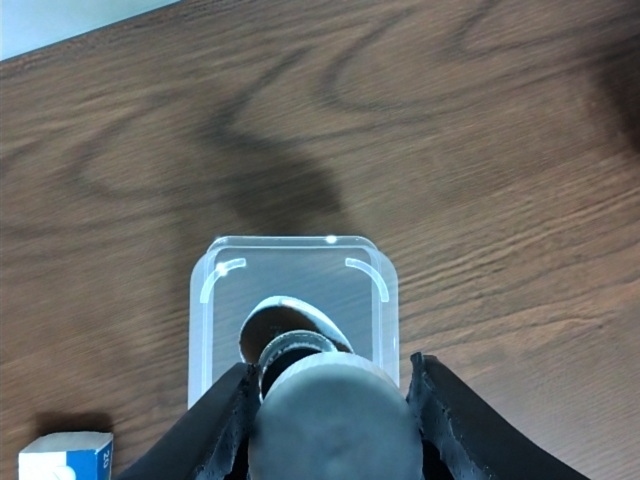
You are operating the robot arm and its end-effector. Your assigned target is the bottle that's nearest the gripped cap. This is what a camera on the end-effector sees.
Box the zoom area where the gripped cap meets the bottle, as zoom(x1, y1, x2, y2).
zoom(200, 180, 500, 480)
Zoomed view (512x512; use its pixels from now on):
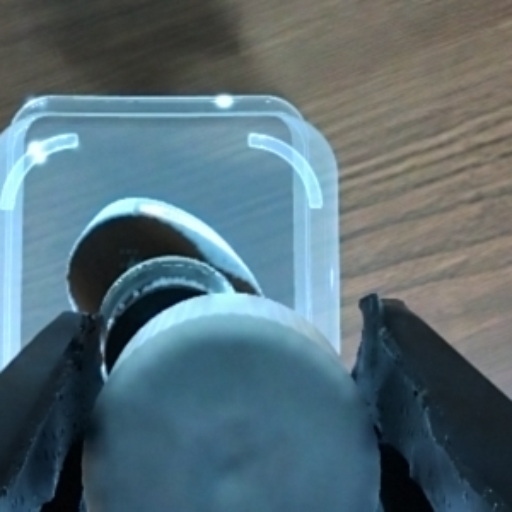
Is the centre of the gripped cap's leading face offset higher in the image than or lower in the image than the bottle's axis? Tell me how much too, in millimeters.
higher, 4.8 mm
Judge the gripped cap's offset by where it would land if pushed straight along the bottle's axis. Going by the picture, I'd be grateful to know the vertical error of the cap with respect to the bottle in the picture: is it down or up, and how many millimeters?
Up, 4.8 mm
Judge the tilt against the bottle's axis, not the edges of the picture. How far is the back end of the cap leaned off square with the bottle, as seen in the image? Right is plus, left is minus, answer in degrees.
-5°
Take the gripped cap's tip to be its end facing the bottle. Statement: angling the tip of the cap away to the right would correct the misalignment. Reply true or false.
false
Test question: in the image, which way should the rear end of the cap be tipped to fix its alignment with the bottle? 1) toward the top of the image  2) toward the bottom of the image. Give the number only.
2
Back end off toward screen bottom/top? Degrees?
Toward screen top, 4°
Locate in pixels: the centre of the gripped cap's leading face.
x=229, y=424
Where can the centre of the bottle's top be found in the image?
x=174, y=357
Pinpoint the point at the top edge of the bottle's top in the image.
x=174, y=284
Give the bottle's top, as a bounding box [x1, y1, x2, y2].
[102, 285, 244, 429]
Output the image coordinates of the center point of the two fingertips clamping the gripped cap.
x=226, y=344
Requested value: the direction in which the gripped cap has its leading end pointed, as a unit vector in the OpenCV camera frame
[0.03, 0.11, 0.99]
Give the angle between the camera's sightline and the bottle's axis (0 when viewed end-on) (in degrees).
15°
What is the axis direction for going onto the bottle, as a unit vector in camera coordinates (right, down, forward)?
[-0.06, 0.05, 1.00]
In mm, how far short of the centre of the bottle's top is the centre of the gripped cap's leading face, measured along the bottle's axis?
46.2 mm
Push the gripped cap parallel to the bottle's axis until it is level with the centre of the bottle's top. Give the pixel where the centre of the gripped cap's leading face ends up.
x=204, y=329
